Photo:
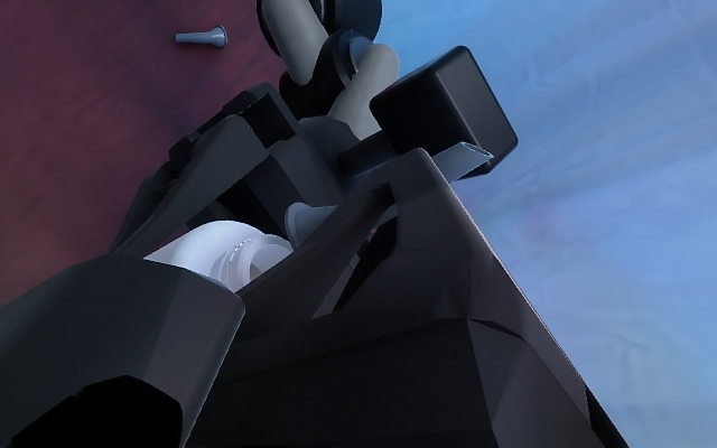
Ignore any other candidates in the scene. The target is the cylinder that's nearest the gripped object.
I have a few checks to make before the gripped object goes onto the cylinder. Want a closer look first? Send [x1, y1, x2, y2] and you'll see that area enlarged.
[200, 28, 620, 448]
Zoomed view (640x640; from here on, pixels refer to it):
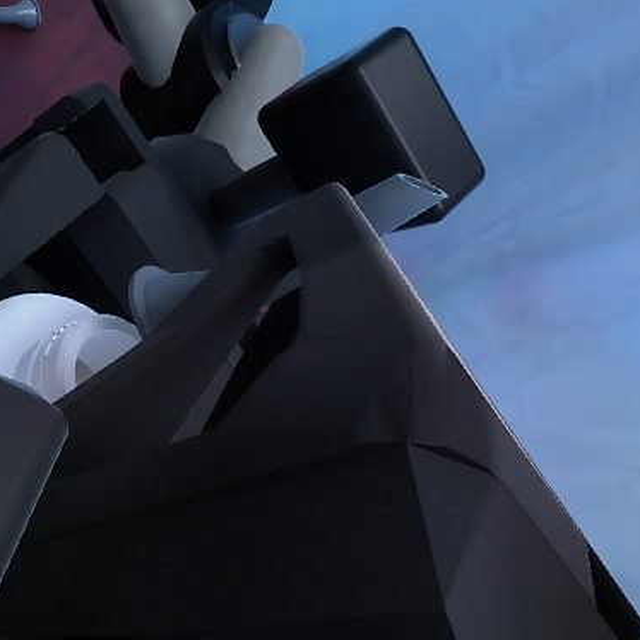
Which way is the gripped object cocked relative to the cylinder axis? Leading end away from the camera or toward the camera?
Toward
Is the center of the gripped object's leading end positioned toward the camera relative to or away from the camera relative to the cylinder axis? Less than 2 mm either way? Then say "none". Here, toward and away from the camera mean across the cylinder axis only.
Away
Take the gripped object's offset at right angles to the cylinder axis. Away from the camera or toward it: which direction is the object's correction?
Toward the camera.
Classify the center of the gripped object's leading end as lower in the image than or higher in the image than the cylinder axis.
Higher
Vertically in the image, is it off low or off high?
High
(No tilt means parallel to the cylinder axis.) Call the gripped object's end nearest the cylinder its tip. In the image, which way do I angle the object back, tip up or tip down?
Tip up
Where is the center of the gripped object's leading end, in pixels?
(172, 327)
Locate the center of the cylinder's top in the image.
(120, 382)
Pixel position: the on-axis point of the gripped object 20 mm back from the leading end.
(270, 271)
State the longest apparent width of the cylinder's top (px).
149 px
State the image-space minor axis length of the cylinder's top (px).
110 px
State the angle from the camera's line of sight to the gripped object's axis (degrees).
63.5 degrees
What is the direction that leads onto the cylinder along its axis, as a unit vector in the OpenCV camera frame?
[-0.74, 0.33, 0.58]
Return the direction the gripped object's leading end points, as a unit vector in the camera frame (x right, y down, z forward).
[-0.81, 0.46, 0.36]
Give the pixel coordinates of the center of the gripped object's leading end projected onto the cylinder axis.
(155, 369)
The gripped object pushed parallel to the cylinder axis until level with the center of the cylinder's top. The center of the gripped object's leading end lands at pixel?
(139, 341)
